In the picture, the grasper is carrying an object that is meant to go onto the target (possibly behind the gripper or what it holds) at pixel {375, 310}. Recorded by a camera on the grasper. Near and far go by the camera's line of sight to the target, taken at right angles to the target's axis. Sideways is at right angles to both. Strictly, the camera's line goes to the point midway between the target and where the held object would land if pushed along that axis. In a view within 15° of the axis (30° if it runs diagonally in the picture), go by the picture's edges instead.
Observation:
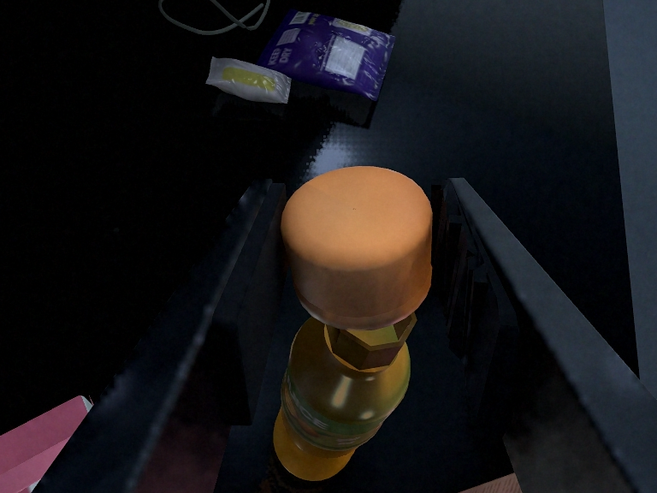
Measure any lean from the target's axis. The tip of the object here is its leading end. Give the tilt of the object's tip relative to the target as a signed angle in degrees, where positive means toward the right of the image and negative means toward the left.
+17.3°
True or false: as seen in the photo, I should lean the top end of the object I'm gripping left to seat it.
False
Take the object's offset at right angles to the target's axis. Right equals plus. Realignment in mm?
7.1 mm
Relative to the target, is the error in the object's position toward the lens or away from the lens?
Toward the lens
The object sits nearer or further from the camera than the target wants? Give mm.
Nearer, 11.4 mm.
